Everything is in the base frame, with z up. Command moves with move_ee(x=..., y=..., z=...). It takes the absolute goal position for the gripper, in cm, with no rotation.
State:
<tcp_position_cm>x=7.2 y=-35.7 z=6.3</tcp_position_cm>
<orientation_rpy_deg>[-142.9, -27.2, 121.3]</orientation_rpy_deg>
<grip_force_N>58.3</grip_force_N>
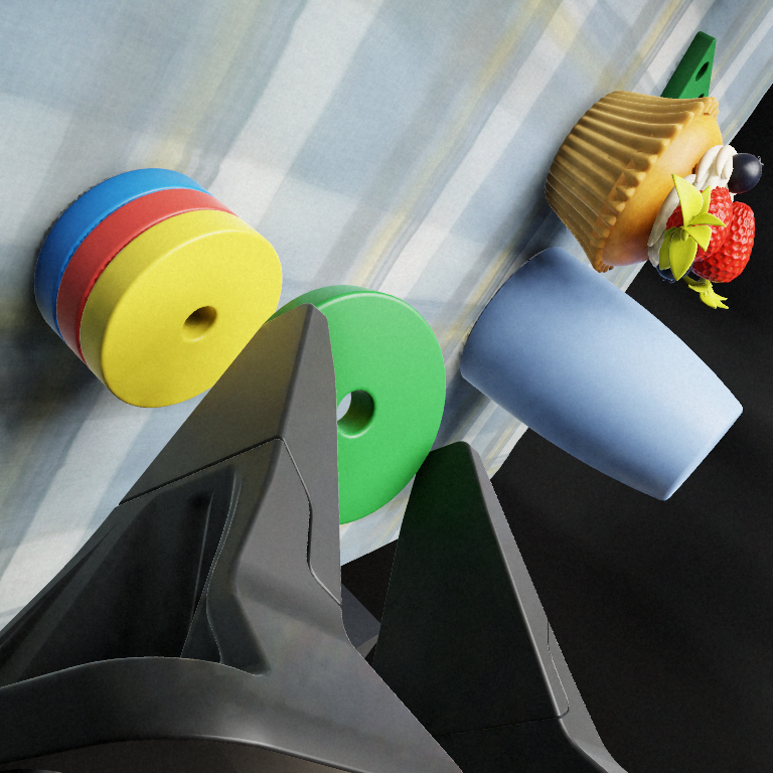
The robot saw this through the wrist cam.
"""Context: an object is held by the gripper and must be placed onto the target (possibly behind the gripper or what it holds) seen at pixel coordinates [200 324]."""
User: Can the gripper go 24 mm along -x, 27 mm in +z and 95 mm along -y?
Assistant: move_ee(x=4.8, y=-45.2, z=9.0)
